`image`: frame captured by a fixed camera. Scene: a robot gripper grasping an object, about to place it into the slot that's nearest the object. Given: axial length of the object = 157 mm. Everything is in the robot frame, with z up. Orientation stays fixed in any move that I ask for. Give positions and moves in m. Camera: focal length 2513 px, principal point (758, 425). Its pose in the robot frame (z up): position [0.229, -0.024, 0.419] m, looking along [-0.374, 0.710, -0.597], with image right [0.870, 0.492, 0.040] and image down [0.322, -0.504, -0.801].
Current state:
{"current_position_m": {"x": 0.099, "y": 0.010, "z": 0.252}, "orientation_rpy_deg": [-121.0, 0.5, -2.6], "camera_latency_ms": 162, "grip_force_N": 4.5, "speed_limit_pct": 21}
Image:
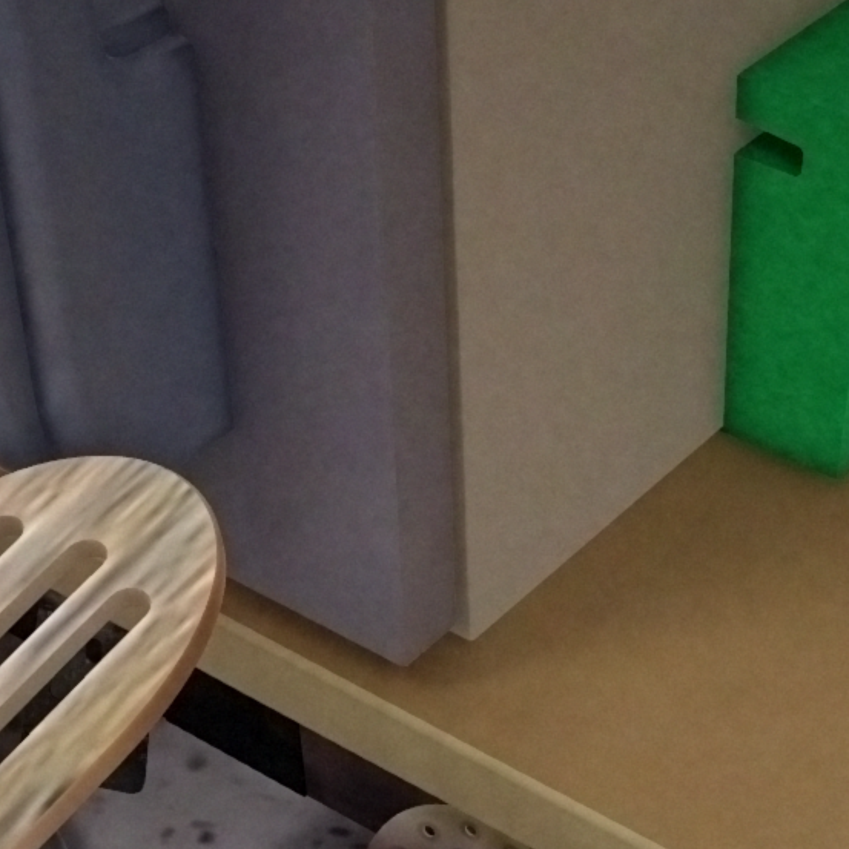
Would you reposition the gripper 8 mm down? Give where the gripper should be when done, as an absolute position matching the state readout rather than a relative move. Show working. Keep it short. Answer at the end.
Now at {"x": 0.099, "y": 0.010, "z": 0.252}
Move by {"x": 0.000, "y": 0.000, "z": -0.008}
x: 0.099 + 0.000 = 0.099
y: 0.010 + 0.000 = 0.010
z: 0.252 - 0.008 = 0.244
Final answer: {"x": 0.099, "y": 0.010, "z": 0.244}
